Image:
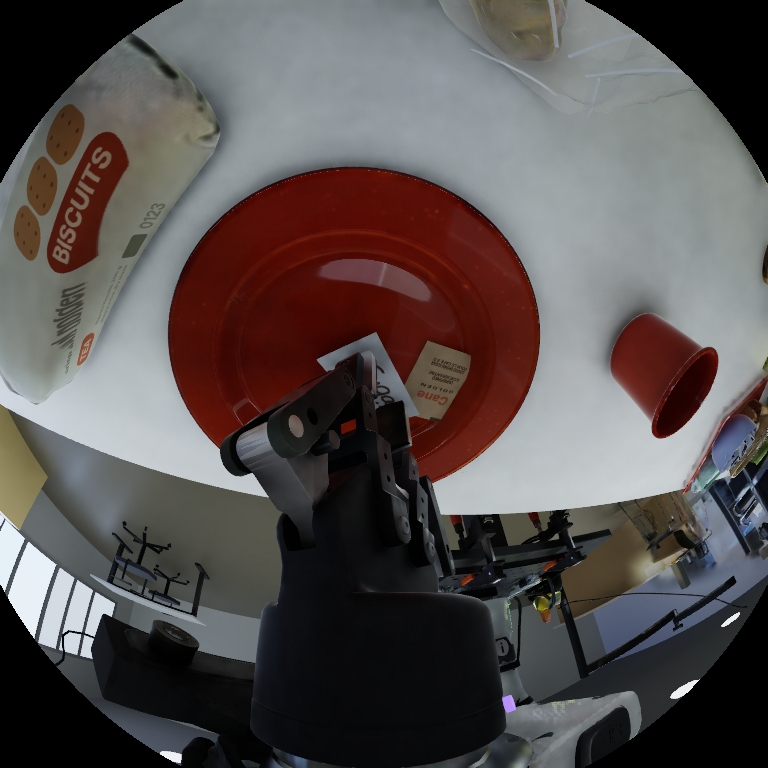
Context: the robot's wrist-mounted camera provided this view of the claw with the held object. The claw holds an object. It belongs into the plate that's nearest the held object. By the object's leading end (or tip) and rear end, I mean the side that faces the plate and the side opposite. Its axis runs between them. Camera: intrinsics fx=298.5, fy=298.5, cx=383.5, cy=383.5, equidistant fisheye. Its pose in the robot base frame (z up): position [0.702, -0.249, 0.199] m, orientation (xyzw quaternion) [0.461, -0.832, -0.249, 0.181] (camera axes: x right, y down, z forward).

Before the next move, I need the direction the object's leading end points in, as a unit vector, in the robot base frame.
[-0.05, -0.24, -0.97]

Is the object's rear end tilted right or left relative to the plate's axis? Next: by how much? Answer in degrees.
13° left

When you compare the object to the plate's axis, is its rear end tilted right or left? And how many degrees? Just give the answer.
13° left

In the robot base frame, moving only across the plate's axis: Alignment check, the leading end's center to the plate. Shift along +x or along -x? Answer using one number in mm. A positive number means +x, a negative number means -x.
6.2

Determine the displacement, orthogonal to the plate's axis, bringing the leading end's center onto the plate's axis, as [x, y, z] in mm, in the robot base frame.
[6.2, 10.7, 0.0]

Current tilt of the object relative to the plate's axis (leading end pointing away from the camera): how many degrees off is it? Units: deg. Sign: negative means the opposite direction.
-5

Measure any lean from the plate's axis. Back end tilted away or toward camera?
away

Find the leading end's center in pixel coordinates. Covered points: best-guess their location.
(372, 384)

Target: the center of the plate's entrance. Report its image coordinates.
(352, 379)

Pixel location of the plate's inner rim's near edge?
(348, 171)

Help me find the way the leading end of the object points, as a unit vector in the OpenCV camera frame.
[0.16, -0.64, 0.75]

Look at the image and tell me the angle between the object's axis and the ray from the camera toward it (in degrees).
42

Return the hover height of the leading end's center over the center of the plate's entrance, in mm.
7.0

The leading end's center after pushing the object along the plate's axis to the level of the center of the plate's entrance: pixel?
(371, 378)

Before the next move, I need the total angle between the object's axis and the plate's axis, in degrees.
14
